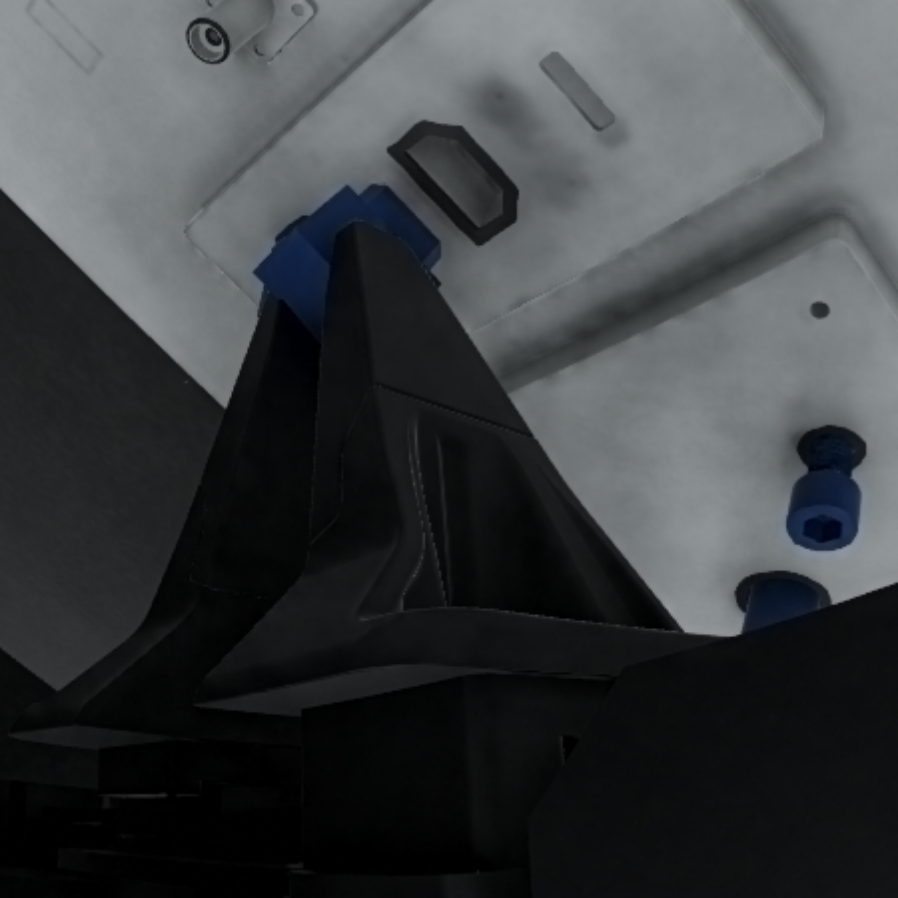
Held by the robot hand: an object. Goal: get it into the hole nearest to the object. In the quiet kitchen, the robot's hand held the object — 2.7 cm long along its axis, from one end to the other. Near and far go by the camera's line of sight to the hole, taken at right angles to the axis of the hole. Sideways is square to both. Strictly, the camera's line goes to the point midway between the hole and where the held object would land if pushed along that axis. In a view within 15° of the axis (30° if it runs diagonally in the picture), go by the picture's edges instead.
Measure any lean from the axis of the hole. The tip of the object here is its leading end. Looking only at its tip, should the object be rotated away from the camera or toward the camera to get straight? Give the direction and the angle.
Toward the camera, 8°
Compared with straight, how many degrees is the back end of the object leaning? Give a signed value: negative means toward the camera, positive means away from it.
-8°
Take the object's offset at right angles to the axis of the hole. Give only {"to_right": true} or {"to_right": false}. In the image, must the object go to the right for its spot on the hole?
{"to_right": true}
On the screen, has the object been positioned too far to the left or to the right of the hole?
It has been positioned too far to the left.
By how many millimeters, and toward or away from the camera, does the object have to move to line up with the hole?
8.7 mm toward the camera.
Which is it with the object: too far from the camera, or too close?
Too far from the camera, 8.7 mm.
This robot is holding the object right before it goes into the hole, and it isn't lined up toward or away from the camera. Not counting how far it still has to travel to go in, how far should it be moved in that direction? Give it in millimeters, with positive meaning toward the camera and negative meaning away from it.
+8.7 mm
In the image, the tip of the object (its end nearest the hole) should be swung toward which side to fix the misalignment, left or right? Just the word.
left
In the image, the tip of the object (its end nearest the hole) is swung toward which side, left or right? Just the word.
right
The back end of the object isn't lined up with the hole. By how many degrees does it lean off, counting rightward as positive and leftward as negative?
-6°
